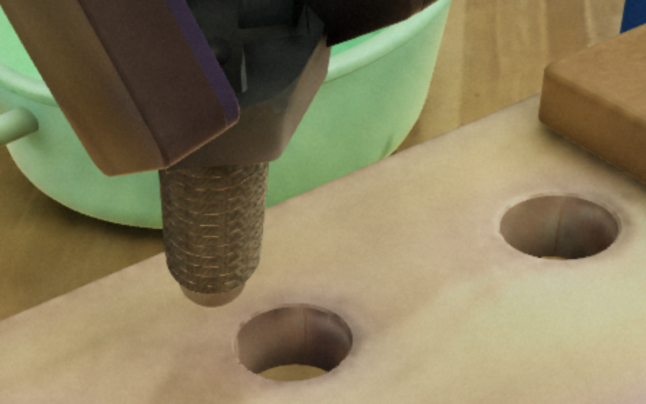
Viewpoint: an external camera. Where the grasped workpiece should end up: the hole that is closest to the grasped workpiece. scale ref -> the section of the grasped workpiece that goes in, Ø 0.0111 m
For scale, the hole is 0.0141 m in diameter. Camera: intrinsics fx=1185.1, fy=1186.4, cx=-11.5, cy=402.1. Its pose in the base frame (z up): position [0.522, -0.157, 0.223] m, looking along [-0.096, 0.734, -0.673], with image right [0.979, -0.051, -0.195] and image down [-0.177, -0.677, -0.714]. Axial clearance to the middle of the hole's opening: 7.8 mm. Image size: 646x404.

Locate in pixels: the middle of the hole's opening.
[291, 341]

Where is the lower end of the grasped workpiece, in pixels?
[212, 279]

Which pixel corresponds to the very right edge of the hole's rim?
[350, 337]

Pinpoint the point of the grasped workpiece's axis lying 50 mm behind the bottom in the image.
[212, 29]

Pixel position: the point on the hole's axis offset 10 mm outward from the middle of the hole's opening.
[289, 278]

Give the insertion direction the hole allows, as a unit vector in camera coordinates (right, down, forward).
[0.19, 0.71, 0.67]

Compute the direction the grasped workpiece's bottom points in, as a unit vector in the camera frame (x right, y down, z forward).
[0.17, 0.34, 0.93]

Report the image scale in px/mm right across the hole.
8.2

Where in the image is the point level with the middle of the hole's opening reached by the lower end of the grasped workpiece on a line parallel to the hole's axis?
[216, 326]

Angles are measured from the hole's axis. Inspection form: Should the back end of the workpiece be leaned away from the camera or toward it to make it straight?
The back end should be leaned 26° away from the camera.

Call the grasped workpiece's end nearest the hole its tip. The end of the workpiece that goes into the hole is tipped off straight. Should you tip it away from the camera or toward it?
toward

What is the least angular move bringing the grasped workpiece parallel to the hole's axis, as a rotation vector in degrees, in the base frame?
[-26, 1, 0]

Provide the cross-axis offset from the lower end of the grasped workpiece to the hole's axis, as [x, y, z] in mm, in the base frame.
[8.4, -5.4, 0.0]

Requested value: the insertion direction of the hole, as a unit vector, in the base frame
[0.00, 0.00, -1.00]

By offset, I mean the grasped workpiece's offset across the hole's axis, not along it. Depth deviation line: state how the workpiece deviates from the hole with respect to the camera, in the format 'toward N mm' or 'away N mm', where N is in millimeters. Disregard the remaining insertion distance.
away 3.8 mm

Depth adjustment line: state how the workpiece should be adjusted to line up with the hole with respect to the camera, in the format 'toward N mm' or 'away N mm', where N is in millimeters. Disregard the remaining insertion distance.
toward 3.8 mm

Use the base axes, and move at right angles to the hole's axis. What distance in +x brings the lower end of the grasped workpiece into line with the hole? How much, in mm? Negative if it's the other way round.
8.4

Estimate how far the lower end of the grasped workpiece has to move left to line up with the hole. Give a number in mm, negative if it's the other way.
-9.2

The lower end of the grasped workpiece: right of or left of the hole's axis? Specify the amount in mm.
Left, 9.2 mm

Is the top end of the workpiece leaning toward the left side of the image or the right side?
Right side
